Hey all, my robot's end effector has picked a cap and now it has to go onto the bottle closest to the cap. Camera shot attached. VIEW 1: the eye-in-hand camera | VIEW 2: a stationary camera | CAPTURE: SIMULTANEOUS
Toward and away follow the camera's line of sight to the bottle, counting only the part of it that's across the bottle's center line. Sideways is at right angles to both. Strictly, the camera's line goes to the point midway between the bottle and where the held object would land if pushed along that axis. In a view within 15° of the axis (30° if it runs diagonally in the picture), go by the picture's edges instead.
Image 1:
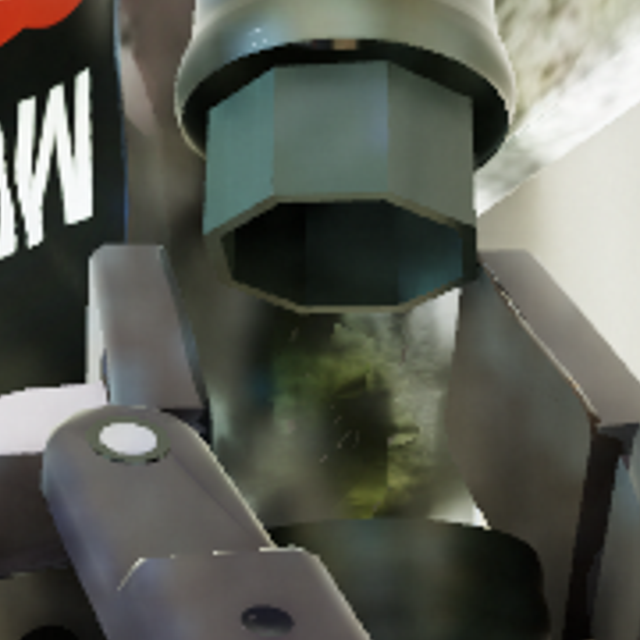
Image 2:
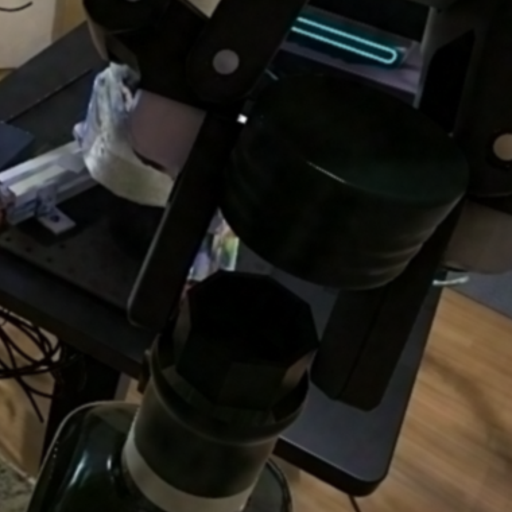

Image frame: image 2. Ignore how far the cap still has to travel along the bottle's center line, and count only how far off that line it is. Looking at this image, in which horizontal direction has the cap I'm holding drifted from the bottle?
To the right.

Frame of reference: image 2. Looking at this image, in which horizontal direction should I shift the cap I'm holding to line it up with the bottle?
To the left.

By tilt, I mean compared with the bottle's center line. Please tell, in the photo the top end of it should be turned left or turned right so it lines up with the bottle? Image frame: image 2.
left

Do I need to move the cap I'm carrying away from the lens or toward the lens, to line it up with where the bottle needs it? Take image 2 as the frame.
I need to move it away from the lens.
